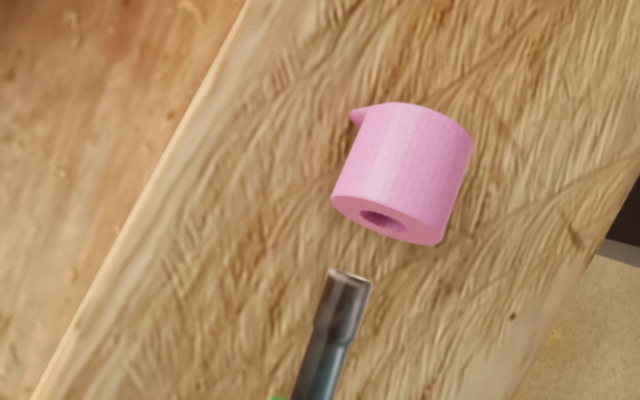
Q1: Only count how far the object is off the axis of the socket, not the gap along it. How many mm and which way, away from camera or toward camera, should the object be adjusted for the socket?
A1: 8.1 mm toward the camera.

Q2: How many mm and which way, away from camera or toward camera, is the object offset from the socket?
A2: 8.1 mm away from the camera.

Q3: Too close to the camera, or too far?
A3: Too far.

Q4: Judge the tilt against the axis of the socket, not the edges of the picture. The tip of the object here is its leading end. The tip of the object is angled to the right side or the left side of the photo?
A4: It is angled to the left side.

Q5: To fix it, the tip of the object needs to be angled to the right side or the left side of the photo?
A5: It needs to be angled to the right side.

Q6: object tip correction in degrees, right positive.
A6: 3

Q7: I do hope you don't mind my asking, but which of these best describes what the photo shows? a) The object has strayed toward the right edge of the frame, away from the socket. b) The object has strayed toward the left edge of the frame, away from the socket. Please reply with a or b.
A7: b

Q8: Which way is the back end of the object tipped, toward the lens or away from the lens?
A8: Away from the lens
